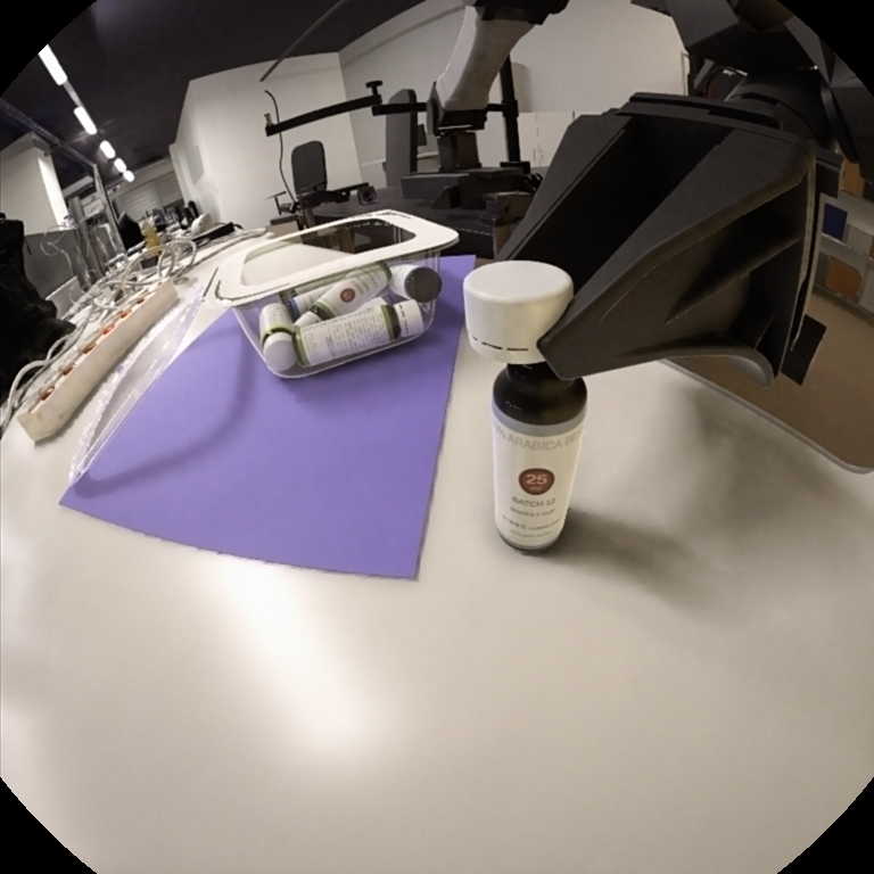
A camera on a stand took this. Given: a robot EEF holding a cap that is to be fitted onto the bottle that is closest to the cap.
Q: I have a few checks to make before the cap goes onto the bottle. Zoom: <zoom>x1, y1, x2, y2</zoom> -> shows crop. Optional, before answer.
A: <zoom>390, 210, 600, 420</zoom>
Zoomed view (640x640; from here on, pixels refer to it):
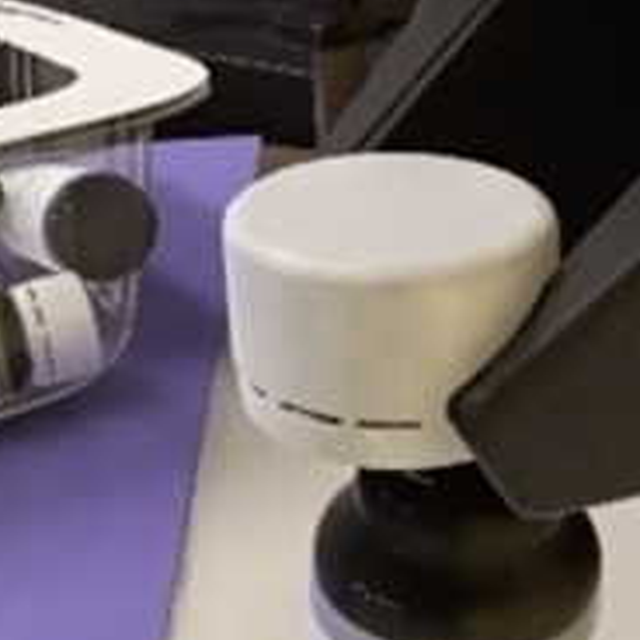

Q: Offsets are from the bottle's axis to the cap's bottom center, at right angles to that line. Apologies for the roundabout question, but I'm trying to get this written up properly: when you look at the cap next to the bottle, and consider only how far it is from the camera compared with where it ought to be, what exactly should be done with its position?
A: Move it farther from the camera

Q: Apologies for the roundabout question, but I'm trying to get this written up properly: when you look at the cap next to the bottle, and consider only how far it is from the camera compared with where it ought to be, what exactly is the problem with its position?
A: It's too close to the camera
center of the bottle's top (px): (462, 443)
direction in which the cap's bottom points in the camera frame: [0.14, 0.71, 0.69]
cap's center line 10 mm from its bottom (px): (390, 252)
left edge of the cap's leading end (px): (241, 384)
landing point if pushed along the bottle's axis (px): (394, 470)
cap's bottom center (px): (394, 385)
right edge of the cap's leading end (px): (548, 390)

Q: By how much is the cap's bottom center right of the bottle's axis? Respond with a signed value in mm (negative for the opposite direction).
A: -5

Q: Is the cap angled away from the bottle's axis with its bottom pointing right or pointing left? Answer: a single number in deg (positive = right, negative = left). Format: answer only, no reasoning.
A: 0
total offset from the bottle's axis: 6 mm
